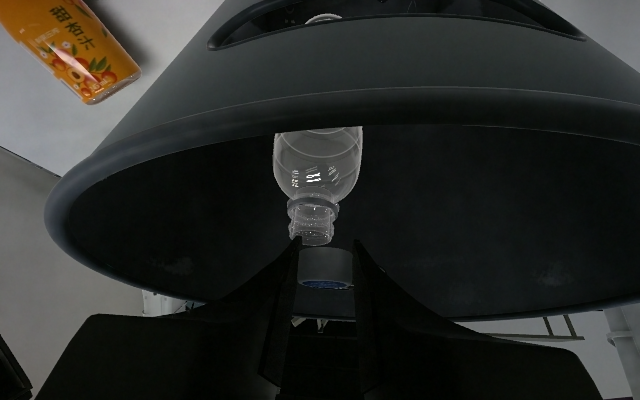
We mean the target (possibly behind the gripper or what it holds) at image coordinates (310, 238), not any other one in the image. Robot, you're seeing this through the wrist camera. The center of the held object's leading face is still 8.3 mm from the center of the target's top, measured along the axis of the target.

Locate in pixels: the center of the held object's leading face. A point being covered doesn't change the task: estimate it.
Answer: (325, 254)
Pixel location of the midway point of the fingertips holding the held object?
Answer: (326, 234)
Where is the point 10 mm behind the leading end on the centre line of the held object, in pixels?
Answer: (324, 272)
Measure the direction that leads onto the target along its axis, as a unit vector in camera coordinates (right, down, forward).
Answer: [0.05, -0.85, 0.52]
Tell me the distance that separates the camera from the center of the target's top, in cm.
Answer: 14.6 cm
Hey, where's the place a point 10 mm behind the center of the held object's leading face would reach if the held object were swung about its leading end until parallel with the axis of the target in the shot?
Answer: (324, 272)
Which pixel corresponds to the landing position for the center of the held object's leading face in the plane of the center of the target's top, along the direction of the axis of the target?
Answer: (326, 241)
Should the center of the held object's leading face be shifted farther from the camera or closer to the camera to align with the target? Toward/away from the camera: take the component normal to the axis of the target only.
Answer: closer
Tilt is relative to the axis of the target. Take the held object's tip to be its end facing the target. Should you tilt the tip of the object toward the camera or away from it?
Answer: away
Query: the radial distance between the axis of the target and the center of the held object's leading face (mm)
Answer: 10
